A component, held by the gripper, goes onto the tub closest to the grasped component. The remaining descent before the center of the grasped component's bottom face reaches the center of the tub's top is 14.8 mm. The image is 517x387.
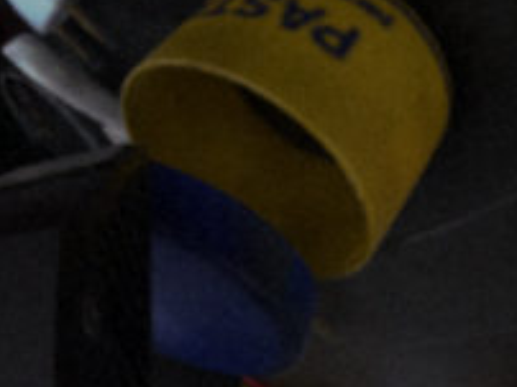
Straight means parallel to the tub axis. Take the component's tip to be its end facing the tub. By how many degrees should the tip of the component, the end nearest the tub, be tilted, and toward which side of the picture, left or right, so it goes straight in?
9° to the right
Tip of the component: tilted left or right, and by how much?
Left by 9°
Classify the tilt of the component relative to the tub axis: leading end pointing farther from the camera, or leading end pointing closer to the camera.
farther
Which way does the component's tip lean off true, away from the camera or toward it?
Away
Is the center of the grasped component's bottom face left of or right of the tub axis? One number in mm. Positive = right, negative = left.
-0.1
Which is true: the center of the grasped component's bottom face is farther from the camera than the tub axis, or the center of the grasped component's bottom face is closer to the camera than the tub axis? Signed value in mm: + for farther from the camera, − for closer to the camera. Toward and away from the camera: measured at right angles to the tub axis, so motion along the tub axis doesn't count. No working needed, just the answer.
+16.5
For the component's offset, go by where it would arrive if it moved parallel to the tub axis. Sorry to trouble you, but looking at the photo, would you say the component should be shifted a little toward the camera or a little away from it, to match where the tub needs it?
toward
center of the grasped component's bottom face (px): (178, 253)
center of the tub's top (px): (235, 183)
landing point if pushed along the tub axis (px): (215, 207)
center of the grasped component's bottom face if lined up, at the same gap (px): (194, 234)
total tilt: 11°
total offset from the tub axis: 16.5 mm
